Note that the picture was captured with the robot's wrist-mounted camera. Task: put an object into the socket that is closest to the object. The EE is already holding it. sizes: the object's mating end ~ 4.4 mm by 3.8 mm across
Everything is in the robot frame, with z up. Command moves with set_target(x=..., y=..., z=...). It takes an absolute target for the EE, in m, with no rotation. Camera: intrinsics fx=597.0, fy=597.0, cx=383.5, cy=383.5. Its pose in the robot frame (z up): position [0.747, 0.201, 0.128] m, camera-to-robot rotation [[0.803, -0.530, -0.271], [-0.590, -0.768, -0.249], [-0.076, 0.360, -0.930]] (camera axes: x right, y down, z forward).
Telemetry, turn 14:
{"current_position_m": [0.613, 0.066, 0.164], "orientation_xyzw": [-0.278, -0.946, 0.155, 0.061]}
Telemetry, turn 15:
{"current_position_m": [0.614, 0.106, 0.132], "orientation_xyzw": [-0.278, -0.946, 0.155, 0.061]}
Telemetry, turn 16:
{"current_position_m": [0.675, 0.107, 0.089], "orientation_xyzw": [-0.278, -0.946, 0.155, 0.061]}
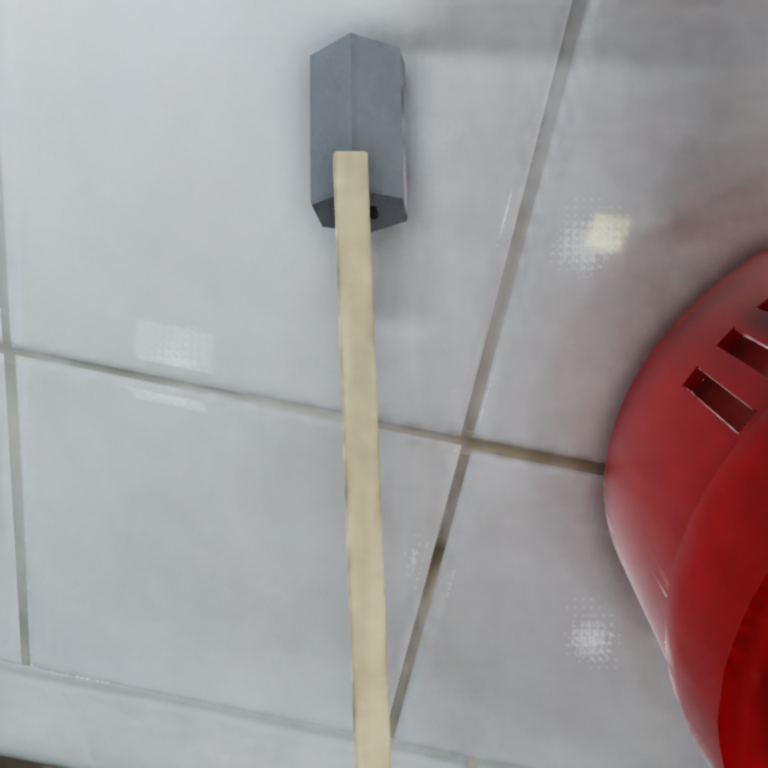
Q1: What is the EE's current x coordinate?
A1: 0.675
